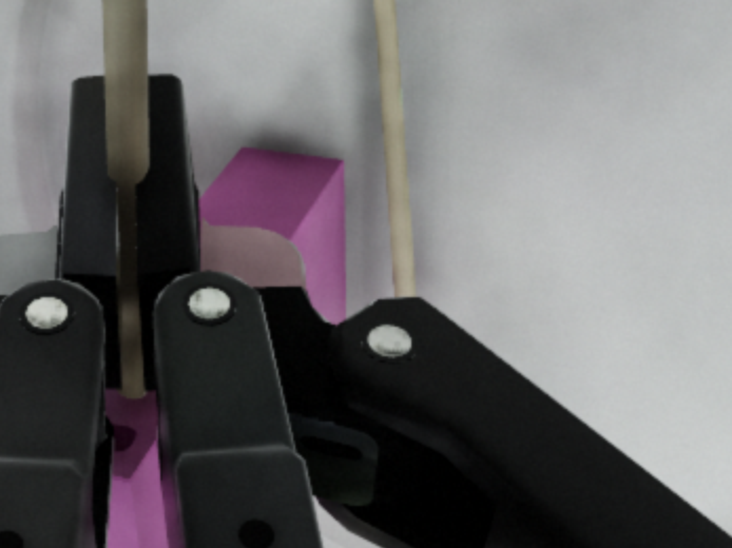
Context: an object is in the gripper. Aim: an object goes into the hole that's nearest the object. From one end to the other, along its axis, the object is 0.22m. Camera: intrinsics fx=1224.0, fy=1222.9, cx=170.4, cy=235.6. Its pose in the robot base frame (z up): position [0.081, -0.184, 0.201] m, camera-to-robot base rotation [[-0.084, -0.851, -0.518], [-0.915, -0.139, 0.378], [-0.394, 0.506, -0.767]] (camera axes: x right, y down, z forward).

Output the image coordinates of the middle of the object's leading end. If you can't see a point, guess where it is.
[132, 387]
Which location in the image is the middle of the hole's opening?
[115, 437]
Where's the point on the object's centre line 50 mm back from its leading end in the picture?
[127, 111]
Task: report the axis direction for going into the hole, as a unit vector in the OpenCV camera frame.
[0.08, 0.85, 0.52]
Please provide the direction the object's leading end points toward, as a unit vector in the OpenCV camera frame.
[-0.01, 0.72, 0.69]
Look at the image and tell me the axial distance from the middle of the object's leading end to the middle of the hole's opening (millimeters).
1.2 mm
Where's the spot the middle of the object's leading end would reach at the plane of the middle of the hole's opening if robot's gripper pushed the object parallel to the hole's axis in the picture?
[133, 393]
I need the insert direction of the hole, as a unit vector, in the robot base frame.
[-1.00, 0.00, 0.00]
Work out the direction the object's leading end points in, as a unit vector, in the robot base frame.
[-0.97, 0.17, -0.16]
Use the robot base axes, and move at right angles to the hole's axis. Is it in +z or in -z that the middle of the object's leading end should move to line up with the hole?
+z
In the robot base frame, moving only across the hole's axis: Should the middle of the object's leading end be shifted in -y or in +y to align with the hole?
-y
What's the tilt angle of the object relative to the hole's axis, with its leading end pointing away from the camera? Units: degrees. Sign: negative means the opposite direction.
12.8
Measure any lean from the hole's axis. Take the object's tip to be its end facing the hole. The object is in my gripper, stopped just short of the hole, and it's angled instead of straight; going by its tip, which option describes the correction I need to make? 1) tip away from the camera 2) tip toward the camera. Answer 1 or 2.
2
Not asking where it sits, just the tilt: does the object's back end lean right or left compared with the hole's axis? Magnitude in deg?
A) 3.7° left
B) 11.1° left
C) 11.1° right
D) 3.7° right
D
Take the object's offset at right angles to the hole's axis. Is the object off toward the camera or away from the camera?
away from the camera
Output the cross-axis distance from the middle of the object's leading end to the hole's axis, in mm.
9.7 mm
